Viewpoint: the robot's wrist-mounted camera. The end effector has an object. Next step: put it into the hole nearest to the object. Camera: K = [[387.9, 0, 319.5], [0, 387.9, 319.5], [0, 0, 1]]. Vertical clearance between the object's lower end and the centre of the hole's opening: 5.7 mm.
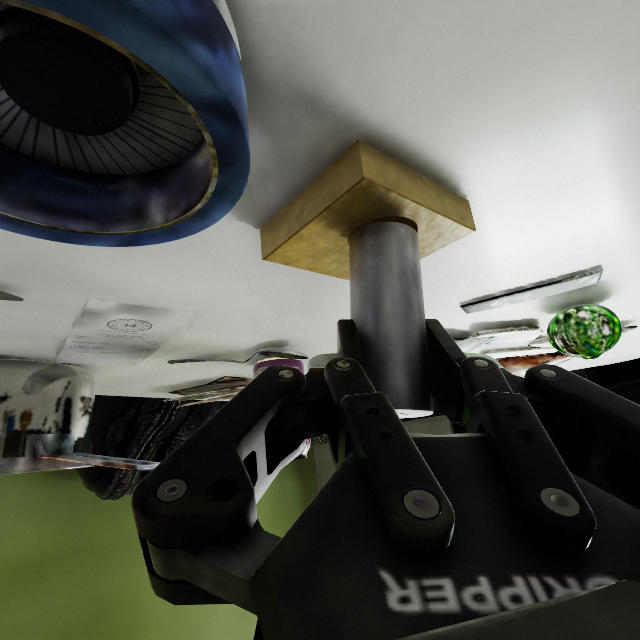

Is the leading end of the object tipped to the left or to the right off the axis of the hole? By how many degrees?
6 degrees right

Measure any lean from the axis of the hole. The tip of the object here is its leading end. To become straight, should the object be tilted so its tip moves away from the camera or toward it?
It should be tilted so its tip moves toward the camera.

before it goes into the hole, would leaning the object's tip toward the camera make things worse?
no

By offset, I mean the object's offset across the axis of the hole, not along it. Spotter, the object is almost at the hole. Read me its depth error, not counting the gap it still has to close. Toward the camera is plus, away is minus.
+5.3 mm

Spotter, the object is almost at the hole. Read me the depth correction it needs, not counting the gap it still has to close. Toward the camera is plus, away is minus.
-5.3 mm
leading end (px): [383, 241]
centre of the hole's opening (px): [382, 236]
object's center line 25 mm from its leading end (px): [385, 290]
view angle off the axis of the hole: 62 degrees
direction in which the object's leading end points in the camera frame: [0.01, -0.94, 0.34]
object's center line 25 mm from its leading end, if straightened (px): [391, 291]
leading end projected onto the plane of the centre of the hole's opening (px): [381, 230]
